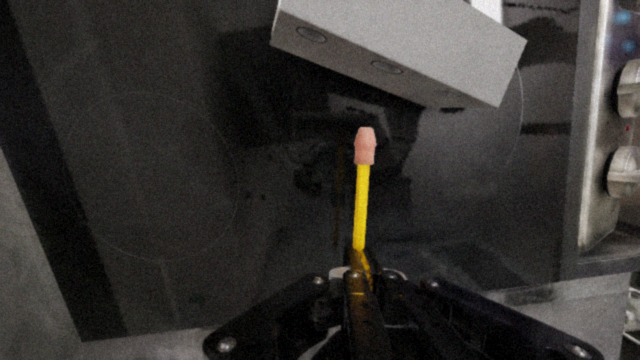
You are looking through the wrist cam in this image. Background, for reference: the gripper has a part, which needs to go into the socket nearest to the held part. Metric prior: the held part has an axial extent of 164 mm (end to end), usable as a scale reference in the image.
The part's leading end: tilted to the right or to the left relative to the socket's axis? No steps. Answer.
Left
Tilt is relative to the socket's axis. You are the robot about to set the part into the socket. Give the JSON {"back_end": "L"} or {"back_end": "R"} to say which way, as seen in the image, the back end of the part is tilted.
{"back_end": "R"}
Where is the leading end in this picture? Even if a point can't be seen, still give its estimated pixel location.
(366, 127)
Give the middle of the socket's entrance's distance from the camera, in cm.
16.1 cm
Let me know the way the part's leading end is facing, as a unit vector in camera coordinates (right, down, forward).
[0.04, -0.99, -0.16]
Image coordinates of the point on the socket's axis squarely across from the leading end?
(366, 127)
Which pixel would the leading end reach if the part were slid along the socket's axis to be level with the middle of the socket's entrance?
(385, 67)
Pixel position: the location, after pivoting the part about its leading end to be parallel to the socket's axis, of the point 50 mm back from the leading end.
(341, 202)
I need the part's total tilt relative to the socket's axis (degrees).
14.8°
